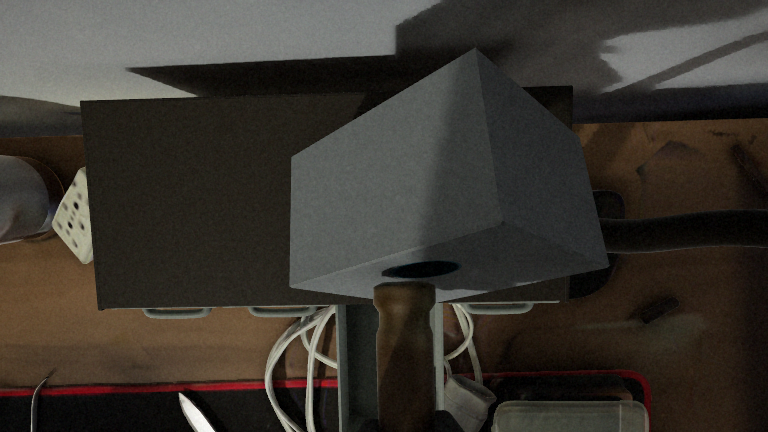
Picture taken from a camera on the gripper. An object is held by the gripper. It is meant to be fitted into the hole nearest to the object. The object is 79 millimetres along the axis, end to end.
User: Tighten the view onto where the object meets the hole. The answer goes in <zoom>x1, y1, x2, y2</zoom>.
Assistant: <zoom>260, 162, 530, 432</zoom>
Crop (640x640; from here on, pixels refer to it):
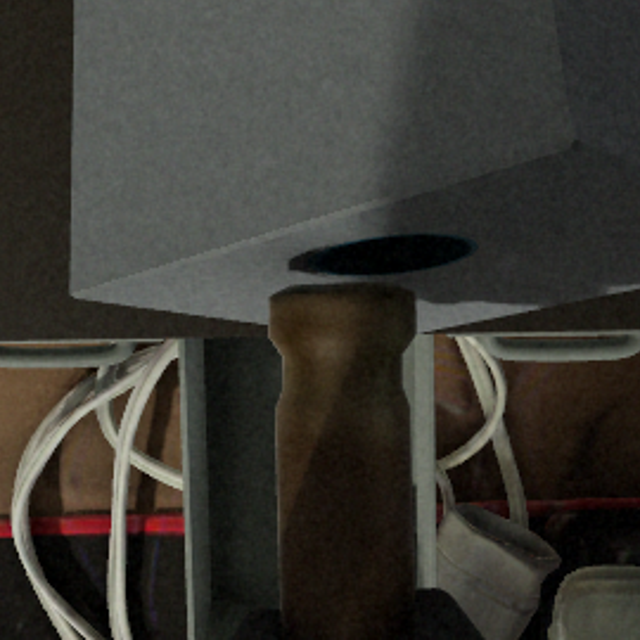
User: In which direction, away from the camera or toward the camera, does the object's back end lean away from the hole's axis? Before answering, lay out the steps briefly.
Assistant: If it were straight, the object would be seen about 78° from end-on
It's seen about 88° from end-on
Its back end leans 88 - 78 = 10° away from the camera, so its leading end points toward the camera
So: Away
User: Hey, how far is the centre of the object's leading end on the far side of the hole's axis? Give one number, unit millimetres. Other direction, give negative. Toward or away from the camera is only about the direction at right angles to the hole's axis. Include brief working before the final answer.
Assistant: Leading end at (341, 282), hole at (391, 256)
Gap along the axis ≈ 2.9 mm
Pushed straight in, it lands at (339, 254)
Its miss has a component of 5.5 px toward the camera
Scale that way ≈ 2.37 px/mm
Offset = 5.5 / 2.37 = 2.3 mm
So: -2.3
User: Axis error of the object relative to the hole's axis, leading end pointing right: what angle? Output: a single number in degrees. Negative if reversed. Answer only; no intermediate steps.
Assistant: 1
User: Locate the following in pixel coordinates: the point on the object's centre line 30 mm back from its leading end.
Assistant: (358, 601)
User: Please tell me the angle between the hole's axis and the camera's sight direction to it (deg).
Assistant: 76°
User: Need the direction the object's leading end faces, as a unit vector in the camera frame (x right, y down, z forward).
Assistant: [-0.05, -0.98, 0.17]
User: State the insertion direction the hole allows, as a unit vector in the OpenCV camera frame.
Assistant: [-0.06, -0.93, 0.35]
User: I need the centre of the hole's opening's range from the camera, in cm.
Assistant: 11.4 cm
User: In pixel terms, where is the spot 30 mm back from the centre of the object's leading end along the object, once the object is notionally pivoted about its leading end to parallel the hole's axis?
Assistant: (364, 610)
